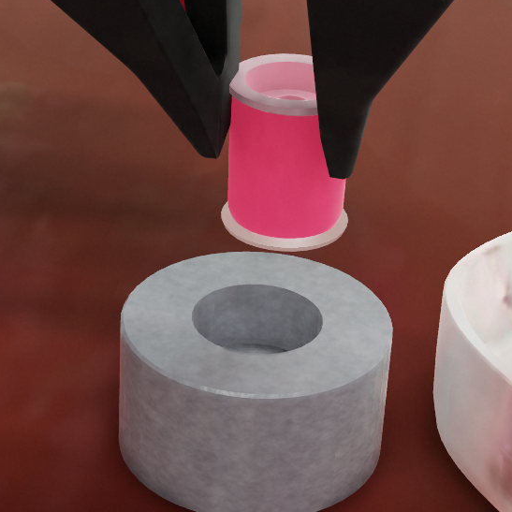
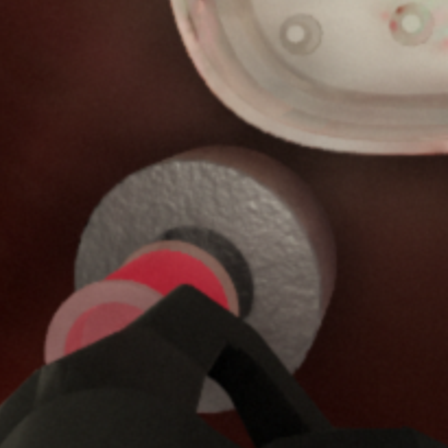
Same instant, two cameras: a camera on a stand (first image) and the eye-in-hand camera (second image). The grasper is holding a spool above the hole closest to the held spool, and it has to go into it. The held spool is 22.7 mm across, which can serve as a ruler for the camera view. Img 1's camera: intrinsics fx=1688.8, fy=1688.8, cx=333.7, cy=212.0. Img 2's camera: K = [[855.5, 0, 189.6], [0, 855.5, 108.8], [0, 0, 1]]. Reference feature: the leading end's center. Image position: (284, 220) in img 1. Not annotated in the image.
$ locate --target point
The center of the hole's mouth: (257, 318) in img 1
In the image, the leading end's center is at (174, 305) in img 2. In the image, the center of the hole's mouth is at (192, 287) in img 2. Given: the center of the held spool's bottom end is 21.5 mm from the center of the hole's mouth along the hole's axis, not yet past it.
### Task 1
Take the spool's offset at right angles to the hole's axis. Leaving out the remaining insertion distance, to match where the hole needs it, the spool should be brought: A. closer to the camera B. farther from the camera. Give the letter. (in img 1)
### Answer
B
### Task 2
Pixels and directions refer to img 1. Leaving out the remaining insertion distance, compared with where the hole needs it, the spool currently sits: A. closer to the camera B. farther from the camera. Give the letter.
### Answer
A
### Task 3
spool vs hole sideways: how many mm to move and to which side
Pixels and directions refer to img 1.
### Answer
4 mm, left
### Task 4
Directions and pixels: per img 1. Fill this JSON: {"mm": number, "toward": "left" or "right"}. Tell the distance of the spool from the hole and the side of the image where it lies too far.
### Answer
{"mm": 4, "toward": "right"}
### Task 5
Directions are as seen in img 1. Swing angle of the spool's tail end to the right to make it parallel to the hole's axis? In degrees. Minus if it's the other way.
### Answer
0
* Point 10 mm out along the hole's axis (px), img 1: (260, 271)
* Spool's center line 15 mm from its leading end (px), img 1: (288, 145)
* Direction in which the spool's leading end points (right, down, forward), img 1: [-0.07, 0.88, 0.47]
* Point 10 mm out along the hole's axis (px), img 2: (178, 301)
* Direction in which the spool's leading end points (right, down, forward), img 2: [0.27, -0.06, 0.96]
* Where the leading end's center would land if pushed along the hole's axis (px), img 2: (206, 274)
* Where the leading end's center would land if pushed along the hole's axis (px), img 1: (277, 322)
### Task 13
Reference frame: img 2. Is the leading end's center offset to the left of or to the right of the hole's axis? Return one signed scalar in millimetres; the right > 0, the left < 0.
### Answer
3
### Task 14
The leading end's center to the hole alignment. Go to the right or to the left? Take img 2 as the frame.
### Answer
Left
